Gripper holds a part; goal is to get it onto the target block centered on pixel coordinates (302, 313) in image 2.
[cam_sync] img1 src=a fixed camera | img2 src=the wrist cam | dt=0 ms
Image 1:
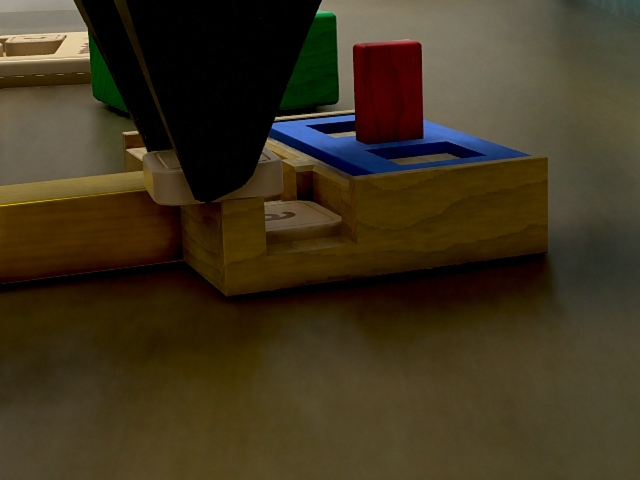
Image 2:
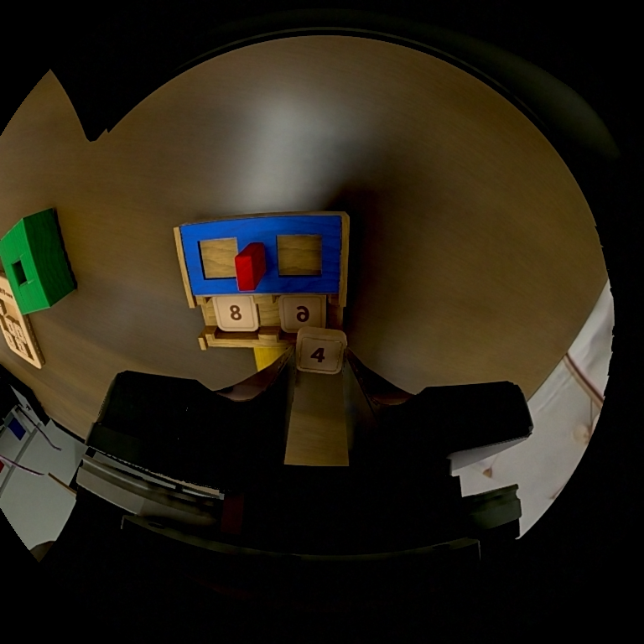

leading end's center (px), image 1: (212, 189)
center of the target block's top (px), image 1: (273, 216)
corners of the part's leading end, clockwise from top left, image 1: (141, 183), (263, 173), (288, 196), (157, 207)
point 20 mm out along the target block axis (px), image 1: (269, 130)
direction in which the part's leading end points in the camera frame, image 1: [0.04, 0.97, 0.23]
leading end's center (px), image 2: (320, 347)
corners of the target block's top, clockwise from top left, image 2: (276, 292), (326, 292), (326, 333), (280, 333)
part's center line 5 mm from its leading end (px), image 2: (320, 352)
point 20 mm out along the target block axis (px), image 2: (300, 332)
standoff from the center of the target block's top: 10.1 mm
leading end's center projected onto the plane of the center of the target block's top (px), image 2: (320, 337)
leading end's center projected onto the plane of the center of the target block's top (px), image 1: (215, 234)
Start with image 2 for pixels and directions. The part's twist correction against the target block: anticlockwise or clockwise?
The twist correction is anticlockwise.
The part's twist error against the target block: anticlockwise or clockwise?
The twist error is clockwise.
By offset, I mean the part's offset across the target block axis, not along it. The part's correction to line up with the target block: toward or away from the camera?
Toward
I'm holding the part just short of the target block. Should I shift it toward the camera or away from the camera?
I should shift it toward the camera.
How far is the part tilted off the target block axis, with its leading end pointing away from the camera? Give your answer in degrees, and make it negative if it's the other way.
0
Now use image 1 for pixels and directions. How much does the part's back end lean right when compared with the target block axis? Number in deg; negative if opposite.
0
